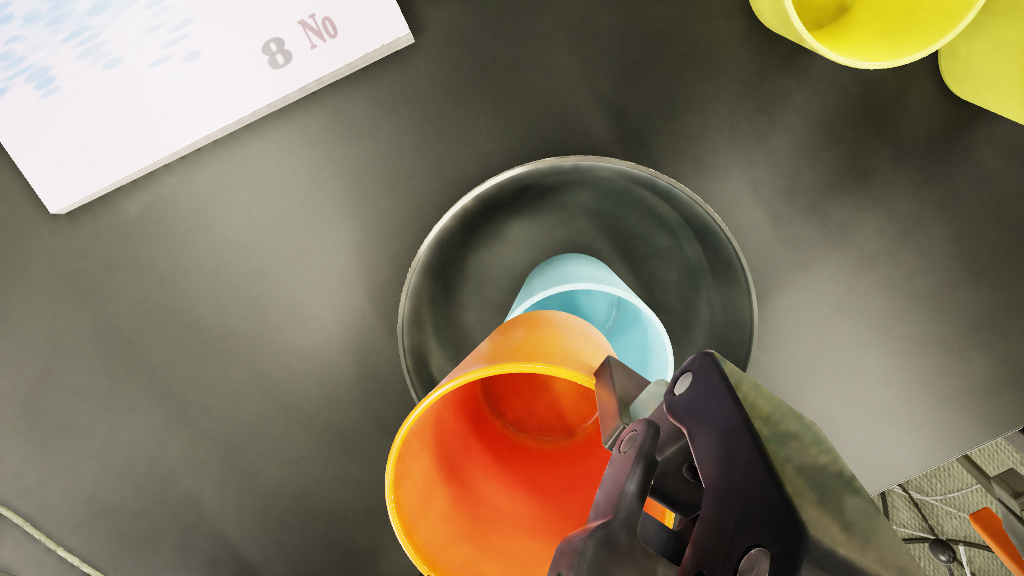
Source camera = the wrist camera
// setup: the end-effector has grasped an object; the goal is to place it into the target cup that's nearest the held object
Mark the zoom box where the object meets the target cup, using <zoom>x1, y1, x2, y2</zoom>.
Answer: <zoom>250, 20, 780, 550</zoom>
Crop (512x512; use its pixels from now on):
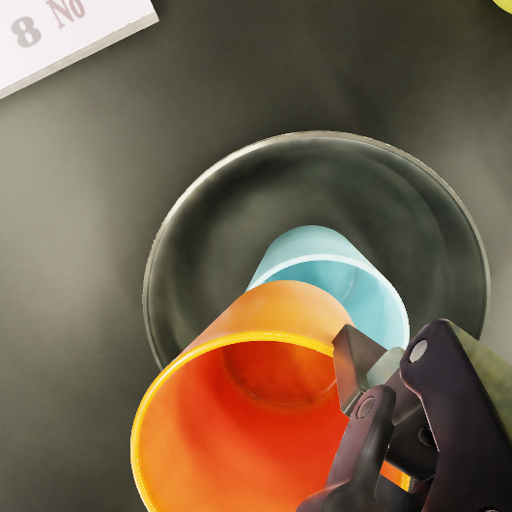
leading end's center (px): x=287, y=345
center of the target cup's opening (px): x=320, y=338
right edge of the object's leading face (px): x=357, y=341
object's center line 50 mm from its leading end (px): x=277, y=405
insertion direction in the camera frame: [0.03, -0.33, 0.94]
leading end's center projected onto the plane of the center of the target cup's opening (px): x=285, y=313
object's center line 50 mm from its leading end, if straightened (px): x=290, y=415
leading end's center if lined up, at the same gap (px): x=325, y=371
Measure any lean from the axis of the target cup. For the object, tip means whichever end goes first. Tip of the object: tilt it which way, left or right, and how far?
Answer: 5° to the left
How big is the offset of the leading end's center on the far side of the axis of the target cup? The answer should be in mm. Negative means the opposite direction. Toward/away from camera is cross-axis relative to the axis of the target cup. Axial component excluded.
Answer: -13
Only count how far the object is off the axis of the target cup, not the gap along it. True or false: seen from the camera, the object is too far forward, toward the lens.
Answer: True
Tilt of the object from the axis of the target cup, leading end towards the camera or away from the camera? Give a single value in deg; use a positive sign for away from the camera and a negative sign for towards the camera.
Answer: 4
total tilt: 6 deg
